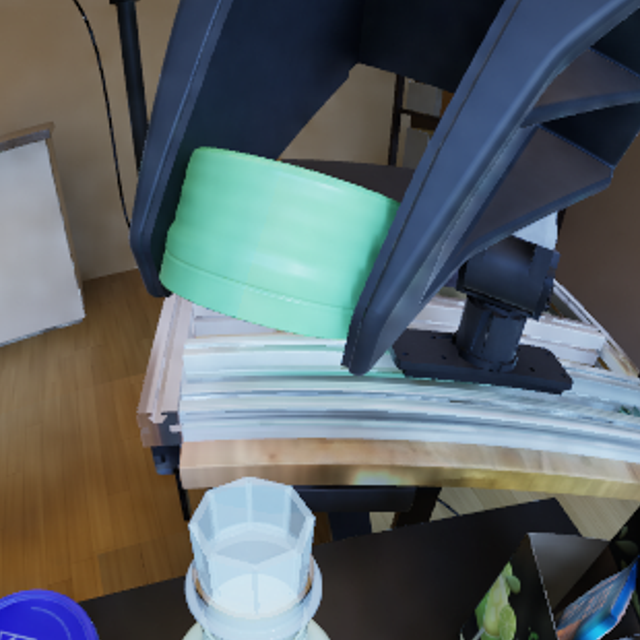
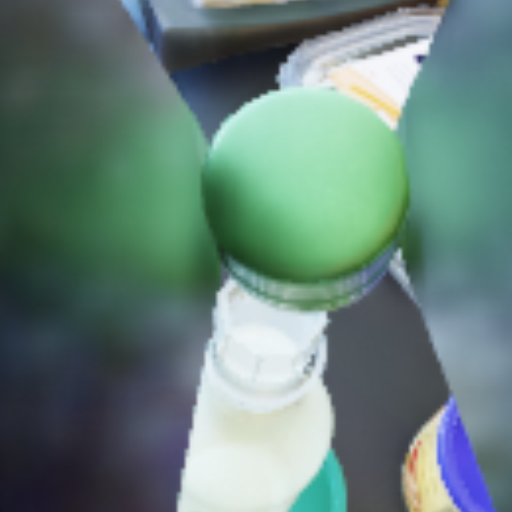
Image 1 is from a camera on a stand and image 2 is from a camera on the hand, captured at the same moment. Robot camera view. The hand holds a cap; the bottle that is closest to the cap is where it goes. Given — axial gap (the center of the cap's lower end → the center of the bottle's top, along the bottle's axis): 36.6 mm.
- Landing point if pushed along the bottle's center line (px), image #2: (275, 334)
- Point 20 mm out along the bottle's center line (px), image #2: (287, 249)
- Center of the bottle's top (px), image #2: (272, 306)
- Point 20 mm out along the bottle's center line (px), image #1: (249, 425)
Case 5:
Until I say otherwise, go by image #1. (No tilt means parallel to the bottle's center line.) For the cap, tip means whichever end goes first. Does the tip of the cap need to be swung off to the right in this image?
Yes.
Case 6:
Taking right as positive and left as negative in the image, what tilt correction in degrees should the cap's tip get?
16°
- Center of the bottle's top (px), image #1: (251, 520)
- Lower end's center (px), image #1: (265, 297)
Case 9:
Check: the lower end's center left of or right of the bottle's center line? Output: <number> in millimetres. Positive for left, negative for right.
-2.3
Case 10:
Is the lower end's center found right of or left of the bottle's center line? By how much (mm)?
Right, 2.3 mm
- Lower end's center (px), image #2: (307, 222)
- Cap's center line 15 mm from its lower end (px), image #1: (301, 184)
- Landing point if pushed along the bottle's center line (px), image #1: (265, 497)
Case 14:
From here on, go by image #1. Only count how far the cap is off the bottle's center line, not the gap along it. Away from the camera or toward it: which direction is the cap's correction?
Toward the camera.
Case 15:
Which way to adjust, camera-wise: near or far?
Near.
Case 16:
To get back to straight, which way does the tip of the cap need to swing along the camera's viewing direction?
Away from the camera
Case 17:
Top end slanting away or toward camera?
away
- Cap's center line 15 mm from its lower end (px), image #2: (305, 183)
